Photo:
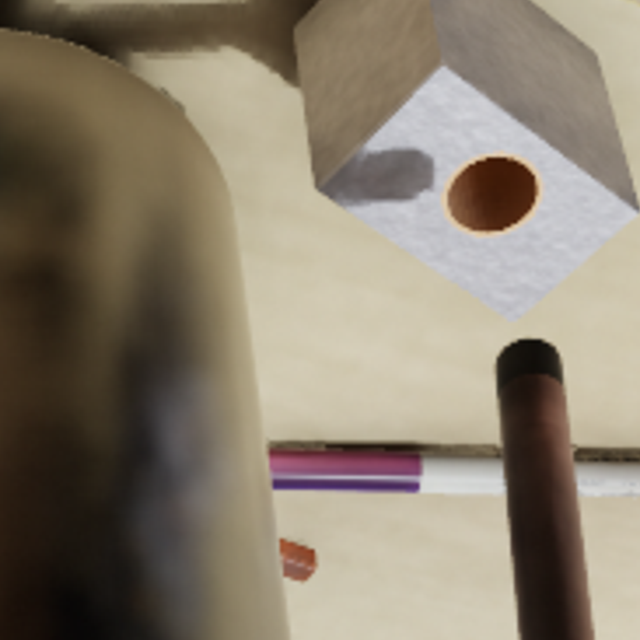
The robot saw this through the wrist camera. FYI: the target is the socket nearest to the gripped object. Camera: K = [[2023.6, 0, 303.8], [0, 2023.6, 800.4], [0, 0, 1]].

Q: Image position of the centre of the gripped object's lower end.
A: (527, 358)
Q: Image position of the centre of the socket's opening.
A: (492, 195)
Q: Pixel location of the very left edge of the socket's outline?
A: (447, 206)
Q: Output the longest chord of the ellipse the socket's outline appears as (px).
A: 92
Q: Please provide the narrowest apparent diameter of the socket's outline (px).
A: 73
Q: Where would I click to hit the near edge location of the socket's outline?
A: (484, 158)
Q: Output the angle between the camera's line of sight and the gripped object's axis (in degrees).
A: 43
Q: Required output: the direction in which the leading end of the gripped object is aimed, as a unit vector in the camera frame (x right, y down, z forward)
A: [-0.01, -0.81, 0.58]
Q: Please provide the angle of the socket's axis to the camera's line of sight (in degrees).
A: 39
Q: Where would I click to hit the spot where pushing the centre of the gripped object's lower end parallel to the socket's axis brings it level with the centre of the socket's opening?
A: (486, 167)
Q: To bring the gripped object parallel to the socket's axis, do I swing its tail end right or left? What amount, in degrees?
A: 4° right
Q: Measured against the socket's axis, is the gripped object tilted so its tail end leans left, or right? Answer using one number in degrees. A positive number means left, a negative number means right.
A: 4
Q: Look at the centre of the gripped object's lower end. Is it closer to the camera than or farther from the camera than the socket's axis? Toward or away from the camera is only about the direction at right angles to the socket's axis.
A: closer
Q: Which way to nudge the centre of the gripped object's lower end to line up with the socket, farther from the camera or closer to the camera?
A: farther
